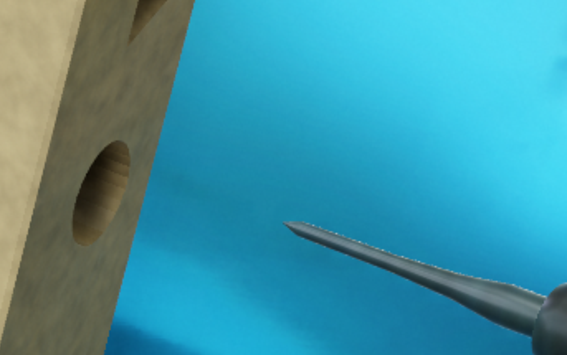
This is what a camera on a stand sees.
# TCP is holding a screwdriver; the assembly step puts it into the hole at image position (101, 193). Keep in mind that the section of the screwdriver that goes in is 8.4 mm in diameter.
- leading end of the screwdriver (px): (282, 222)
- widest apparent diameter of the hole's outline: 113 px
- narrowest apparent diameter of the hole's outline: 43 px
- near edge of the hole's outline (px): (80, 185)
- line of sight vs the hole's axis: 68°
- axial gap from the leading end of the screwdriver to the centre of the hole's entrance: 19.8 mm
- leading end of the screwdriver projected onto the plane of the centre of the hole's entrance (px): (80, 142)
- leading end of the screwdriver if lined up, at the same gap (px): (299, 273)

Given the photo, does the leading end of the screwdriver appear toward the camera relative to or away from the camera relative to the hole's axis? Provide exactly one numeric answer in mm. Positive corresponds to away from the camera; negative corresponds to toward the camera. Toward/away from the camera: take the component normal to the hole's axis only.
-8.7

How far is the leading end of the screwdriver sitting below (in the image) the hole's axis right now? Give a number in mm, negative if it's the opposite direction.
-3.5

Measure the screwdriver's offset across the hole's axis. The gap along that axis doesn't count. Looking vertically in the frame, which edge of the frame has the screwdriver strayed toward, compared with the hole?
The top edge

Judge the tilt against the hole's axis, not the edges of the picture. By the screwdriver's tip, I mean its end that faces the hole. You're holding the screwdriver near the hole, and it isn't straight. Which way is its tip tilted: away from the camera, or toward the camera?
away

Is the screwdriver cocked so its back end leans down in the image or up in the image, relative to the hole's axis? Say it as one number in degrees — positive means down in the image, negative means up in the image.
-1
